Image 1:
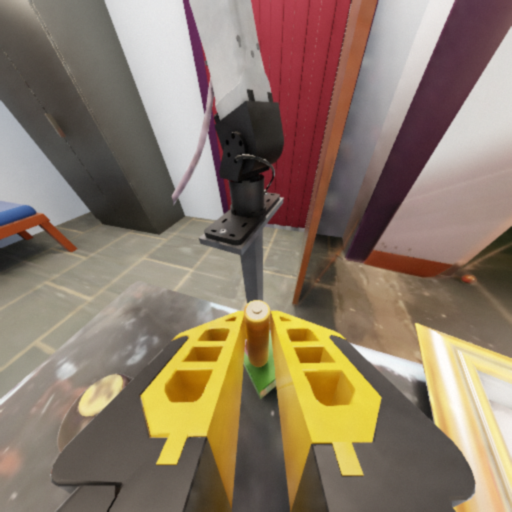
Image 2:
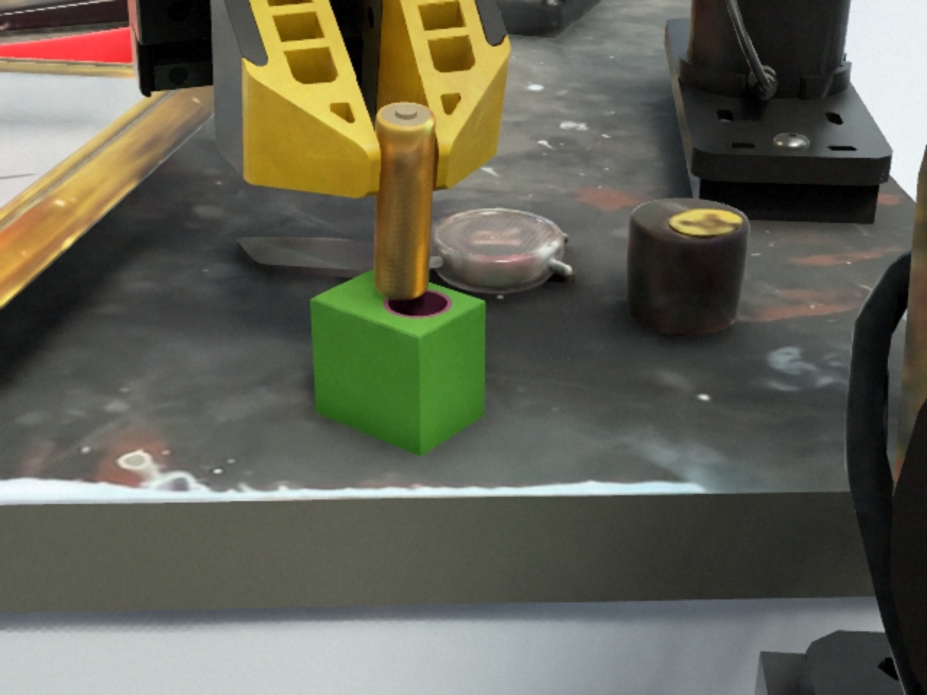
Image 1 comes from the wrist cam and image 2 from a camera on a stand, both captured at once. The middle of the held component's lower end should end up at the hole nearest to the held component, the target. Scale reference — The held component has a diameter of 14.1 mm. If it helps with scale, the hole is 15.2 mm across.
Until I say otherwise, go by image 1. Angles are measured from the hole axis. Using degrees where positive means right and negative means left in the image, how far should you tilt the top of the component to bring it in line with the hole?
-2°

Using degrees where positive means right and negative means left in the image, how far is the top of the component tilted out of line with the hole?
2°

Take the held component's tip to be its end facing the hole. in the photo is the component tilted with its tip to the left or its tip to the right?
left

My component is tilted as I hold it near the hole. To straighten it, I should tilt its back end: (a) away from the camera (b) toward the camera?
b

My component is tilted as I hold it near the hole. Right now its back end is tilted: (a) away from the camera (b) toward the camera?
a

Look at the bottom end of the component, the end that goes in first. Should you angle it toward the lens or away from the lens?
away

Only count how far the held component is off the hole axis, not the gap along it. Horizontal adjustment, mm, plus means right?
-1 mm

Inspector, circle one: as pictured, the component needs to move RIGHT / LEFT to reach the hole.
Left

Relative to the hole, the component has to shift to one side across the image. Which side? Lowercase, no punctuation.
left

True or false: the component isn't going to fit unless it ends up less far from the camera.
False

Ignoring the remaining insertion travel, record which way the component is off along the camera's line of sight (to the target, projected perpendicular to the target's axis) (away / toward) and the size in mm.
Toward, 8 mm

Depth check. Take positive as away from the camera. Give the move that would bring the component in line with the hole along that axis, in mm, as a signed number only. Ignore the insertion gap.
+8
